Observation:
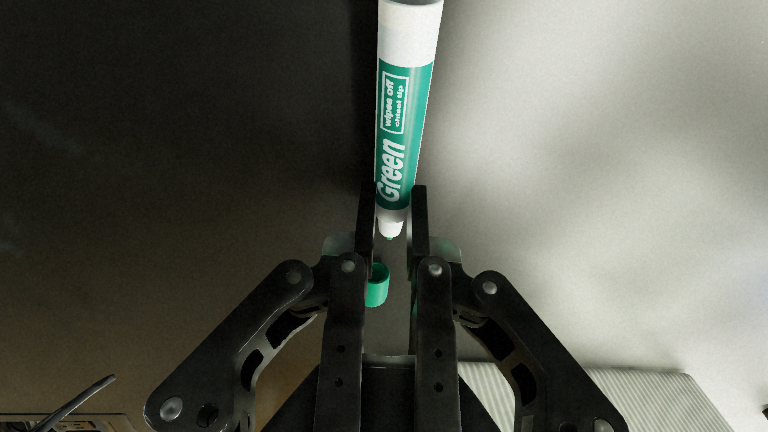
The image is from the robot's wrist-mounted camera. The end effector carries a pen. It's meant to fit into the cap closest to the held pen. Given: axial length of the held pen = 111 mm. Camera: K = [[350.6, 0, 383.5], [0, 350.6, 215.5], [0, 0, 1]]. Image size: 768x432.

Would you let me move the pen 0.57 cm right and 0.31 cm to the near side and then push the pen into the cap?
No. That move goes the wrong way. Tilt the pen's back end 3.6 degrees to the far side, pivoting on its leading end. Move the pen 0.57 cm left and 0.31 cm to the near side. Then slide it straight in.
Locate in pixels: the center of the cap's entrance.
(375, 272)
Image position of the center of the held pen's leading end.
(389, 237)
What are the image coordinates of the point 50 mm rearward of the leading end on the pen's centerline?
(395, 162)
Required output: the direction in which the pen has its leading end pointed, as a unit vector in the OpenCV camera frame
[-0.05, 0.67, 0.74]
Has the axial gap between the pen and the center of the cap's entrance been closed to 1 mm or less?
No
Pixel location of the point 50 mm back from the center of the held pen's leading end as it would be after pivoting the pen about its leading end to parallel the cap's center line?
(397, 158)
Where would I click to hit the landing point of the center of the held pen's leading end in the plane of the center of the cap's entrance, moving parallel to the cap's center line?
(385, 269)
